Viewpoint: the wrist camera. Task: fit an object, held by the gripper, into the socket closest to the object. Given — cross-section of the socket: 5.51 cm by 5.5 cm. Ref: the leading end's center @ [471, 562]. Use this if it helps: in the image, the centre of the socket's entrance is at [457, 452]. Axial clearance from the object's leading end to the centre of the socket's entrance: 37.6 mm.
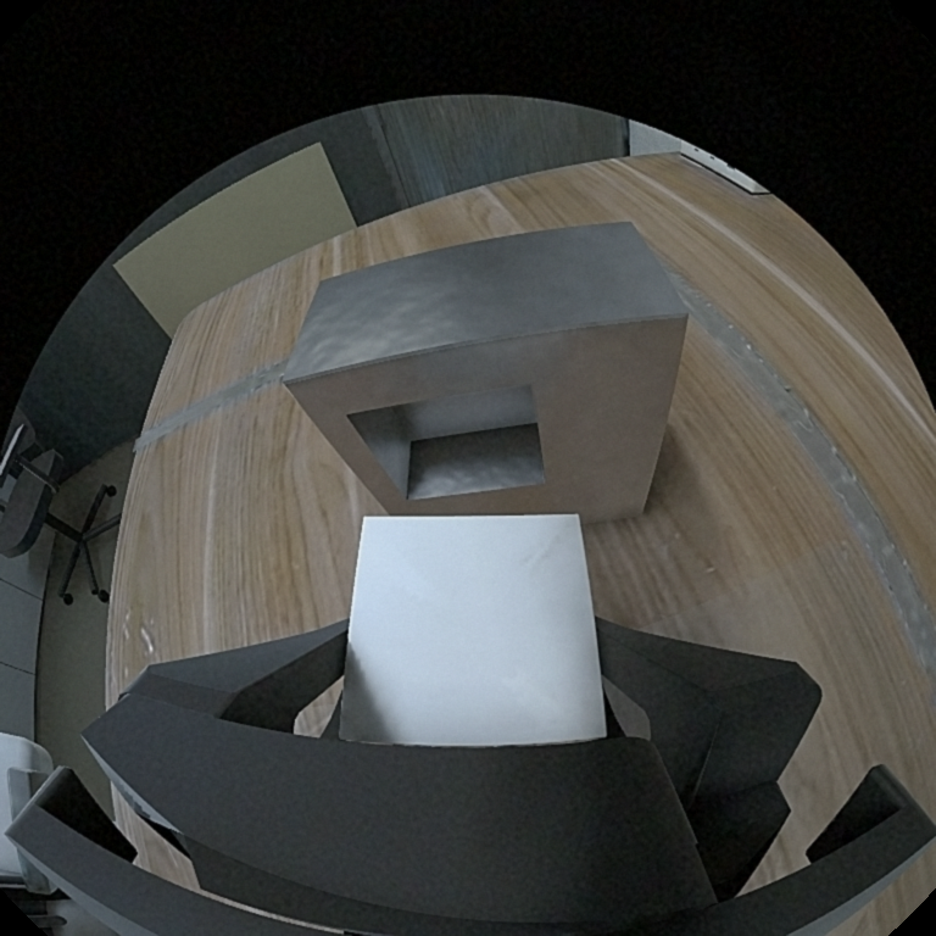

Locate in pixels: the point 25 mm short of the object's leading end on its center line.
[472, 645]
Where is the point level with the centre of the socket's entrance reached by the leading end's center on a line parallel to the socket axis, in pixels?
[469, 456]
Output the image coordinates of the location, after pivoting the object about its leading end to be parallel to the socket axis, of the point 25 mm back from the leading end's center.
[473, 647]
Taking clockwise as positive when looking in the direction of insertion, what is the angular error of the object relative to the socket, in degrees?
12.0°
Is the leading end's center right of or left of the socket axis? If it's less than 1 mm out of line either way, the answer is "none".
right
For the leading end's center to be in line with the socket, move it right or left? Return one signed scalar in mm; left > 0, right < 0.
4.2
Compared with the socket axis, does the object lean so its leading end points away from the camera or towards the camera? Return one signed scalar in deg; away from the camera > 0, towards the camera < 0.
5.8
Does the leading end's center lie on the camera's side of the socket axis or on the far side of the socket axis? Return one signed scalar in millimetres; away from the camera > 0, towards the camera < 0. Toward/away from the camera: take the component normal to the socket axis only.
2.2
